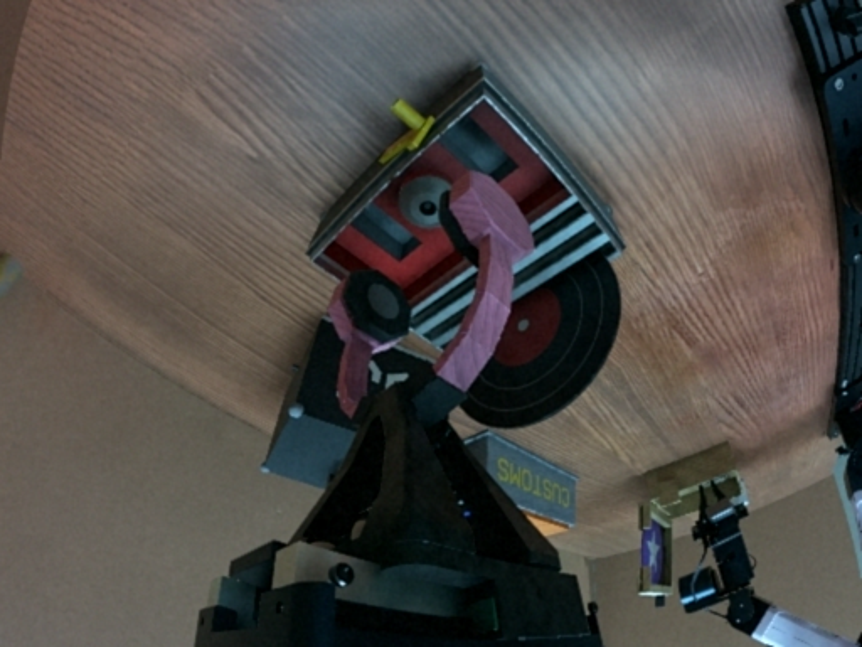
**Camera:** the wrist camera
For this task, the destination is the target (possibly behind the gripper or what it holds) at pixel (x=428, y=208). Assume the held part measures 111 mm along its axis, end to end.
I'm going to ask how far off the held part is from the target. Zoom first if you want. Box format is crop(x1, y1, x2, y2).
crop(320, 160, 570, 410)
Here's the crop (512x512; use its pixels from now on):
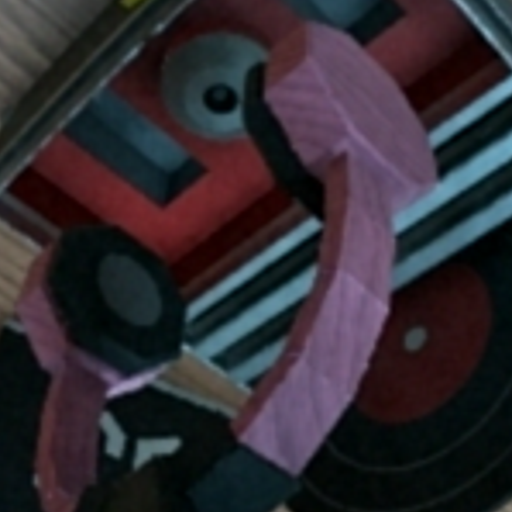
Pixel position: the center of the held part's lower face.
[217, 175]
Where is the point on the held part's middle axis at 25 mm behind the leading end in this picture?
[209, 235]
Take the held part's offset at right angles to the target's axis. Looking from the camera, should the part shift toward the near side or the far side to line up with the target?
Near side
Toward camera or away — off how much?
4.3 mm away from the camera.
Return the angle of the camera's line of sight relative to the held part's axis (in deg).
37
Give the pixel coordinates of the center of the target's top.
[220, 99]
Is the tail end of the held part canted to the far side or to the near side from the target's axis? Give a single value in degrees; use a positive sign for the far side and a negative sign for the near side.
0
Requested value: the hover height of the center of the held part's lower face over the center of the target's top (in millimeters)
32.2
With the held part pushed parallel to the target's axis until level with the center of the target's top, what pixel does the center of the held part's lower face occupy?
[225, 112]
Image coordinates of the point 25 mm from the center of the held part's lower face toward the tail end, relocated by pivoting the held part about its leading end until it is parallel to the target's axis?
[210, 234]
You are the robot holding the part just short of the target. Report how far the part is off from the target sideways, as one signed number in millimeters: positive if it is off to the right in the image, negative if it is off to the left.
+2.0 mm
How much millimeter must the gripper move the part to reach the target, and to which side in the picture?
2.0 mm to the left
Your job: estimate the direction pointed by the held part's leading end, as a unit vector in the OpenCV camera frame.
[0.08, -0.73, 0.68]
